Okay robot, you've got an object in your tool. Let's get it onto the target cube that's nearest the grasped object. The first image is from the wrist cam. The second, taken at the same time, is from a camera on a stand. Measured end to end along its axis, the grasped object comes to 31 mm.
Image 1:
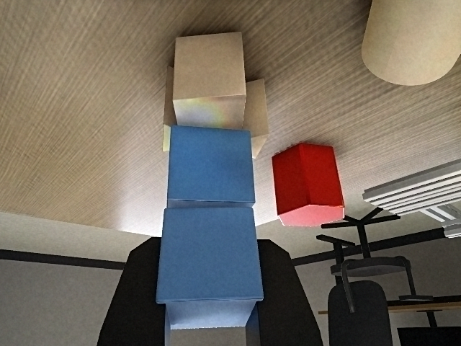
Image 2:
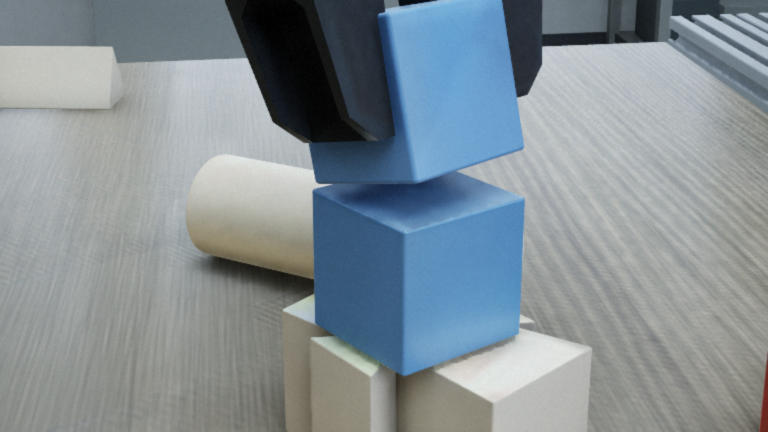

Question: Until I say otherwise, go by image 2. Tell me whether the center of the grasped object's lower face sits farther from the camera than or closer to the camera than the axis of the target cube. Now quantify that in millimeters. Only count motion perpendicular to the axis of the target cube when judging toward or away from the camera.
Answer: farther, 0.2 mm
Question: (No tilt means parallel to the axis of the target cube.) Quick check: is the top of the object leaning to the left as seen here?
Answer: Yes.
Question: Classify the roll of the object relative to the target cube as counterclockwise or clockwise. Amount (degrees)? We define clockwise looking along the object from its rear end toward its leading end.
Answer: counterclockwise, 6 degrees
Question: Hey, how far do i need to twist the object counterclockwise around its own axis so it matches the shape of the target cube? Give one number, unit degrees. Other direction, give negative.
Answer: -6
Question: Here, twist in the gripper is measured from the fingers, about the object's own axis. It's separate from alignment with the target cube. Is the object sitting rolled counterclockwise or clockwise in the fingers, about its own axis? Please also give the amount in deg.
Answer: counterclockwise, 1 degree
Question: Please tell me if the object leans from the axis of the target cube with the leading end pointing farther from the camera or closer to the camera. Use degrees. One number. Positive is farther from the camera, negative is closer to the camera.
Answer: -10
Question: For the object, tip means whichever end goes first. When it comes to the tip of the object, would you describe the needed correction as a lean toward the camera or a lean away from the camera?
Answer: Away
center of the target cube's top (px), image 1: (207, 215)
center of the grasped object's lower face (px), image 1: (208, 228)
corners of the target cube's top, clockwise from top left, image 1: (166, 199), (256, 202), (238, 227), (165, 225)
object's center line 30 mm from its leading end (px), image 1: (209, 312)
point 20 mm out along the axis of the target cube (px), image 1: (207, 269)
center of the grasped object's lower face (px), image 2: (420, 166)
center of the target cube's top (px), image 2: (417, 192)
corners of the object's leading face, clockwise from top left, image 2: (313, 184), (422, 152), (527, 148), (417, 184)
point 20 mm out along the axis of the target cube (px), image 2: (417, 93)
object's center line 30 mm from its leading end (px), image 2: (394, 13)
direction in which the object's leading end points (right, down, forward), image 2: [0.17, 0.97, 0.17]
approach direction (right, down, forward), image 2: [0.01, 0.94, 0.35]
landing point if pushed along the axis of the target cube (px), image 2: (420, 191)
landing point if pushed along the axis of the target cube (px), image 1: (208, 215)
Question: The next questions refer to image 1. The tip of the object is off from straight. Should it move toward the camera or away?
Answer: toward
